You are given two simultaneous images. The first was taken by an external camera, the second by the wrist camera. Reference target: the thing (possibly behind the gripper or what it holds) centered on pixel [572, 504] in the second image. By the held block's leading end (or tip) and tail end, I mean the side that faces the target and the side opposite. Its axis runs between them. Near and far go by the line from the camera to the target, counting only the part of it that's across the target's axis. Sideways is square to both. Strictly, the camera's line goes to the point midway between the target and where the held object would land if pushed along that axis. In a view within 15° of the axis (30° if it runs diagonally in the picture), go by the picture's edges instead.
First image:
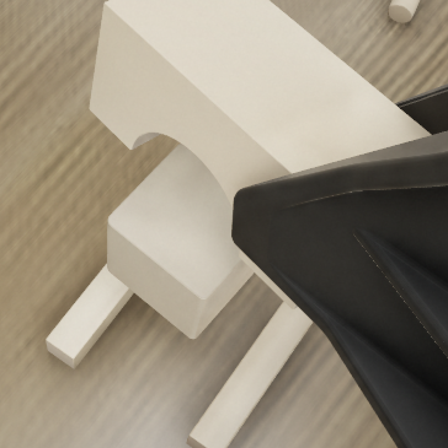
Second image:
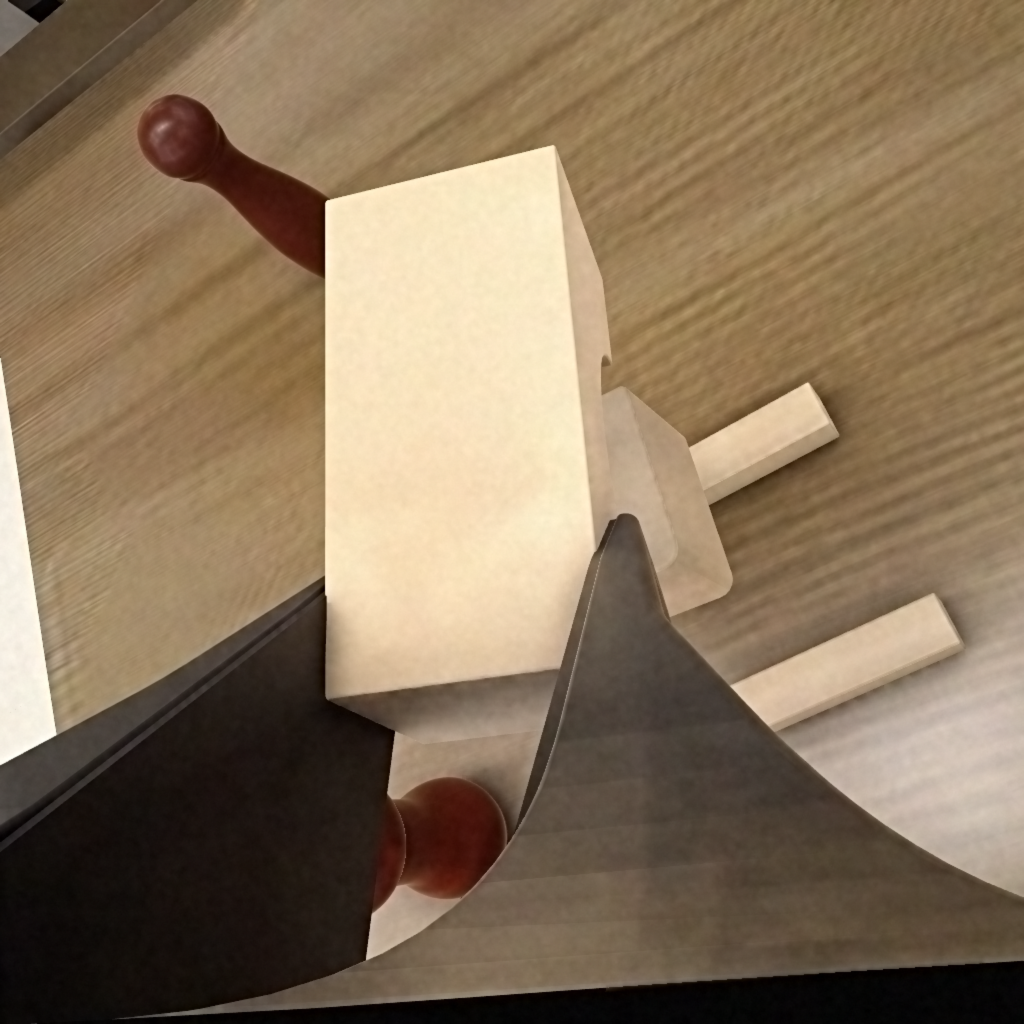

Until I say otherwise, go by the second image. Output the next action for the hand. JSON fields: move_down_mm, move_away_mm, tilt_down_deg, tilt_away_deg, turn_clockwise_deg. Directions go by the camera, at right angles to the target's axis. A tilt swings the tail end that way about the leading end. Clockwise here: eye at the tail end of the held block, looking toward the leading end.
{"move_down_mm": -2.6, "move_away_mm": 6.5, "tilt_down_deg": 12, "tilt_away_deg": 6, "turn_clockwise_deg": -10}
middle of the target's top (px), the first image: [192, 218]
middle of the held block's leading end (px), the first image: [235, 173]
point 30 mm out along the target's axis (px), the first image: [205, 155]
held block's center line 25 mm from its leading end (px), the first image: [265, 87]
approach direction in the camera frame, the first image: [-0.06, 0.40, 0.91]
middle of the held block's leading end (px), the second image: [518, 498]
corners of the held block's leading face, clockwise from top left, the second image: [408, 320], [602, 278], [653, 717], [423, 745]
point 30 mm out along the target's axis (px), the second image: [478, 455]
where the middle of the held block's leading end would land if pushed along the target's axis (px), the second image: [598, 537]
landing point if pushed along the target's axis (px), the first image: [220, 228]
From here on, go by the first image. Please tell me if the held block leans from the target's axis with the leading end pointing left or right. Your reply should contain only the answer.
left
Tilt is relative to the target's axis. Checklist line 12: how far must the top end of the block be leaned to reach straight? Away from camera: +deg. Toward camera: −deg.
-13.5°
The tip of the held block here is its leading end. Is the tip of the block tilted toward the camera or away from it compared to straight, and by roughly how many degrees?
Toward the camera, 13.5°
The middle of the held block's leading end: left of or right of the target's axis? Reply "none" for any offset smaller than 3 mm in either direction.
right
